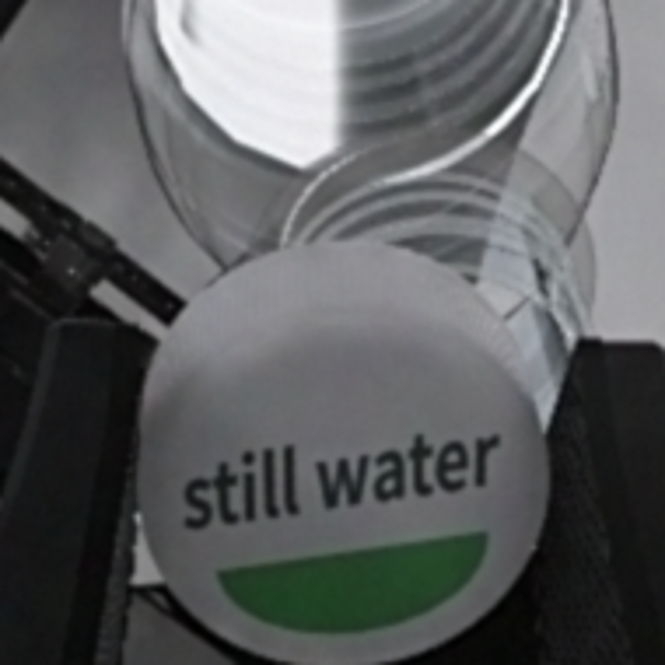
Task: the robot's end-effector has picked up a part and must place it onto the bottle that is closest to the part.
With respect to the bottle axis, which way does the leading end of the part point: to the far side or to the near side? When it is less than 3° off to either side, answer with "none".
Far side
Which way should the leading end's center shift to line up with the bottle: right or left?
Right
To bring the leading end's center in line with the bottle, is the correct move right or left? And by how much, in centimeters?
0.86 cm right
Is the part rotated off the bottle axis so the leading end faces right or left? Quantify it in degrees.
0°
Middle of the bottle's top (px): (442, 396)
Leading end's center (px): (338, 418)
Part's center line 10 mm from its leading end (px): (344, 485)
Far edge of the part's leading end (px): (365, 582)
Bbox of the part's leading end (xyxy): [141, 239, 530, 584]
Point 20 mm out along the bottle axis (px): (473, 553)
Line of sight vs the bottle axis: 34°
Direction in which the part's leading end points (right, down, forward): [-0.08, -0.32, 0.94]
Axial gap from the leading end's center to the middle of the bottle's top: 0.20 cm
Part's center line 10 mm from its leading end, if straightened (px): (346, 494)
